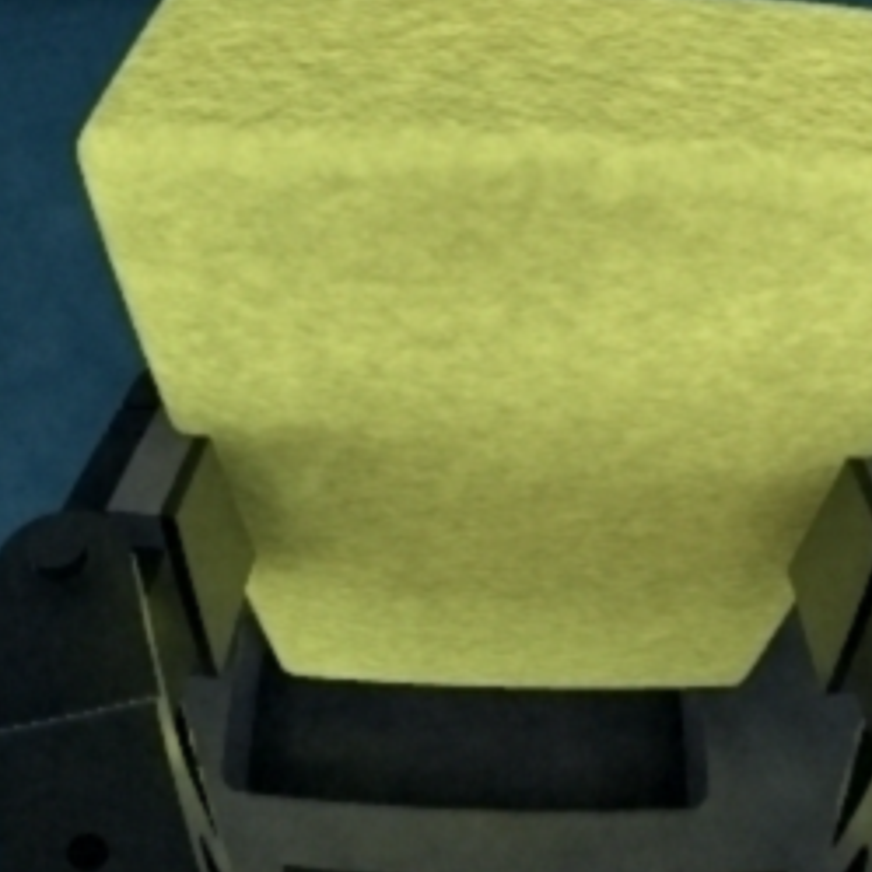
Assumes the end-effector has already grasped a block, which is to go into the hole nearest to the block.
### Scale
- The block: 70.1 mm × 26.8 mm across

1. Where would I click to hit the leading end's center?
(515, 612)
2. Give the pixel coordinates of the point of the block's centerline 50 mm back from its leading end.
(528, 424)
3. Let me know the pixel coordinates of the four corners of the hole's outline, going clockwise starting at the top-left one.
(243, 608), (695, 626), (710, 807), (218, 789)
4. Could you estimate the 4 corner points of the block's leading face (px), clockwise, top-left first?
(304, 529), (726, 542), (743, 688), (283, 677)
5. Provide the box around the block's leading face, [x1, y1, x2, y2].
[283, 529, 743, 688]
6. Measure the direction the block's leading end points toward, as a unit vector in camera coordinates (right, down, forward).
[-0.09, 0.69, 0.71]
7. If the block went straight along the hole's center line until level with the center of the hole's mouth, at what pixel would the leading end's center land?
(513, 627)
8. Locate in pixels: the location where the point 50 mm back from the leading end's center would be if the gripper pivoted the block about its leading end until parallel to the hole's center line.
(528, 439)
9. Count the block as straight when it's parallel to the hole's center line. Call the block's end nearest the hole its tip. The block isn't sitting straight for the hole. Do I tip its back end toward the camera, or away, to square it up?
Toward
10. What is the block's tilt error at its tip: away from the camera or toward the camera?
The tip is off by 2° toward the camera.
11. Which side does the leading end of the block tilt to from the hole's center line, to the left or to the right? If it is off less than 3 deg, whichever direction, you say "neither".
neither
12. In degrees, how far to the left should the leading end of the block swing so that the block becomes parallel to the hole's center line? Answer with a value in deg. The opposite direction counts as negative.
0
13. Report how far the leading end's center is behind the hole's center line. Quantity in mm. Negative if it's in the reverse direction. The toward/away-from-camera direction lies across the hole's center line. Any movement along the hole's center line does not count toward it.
14.9
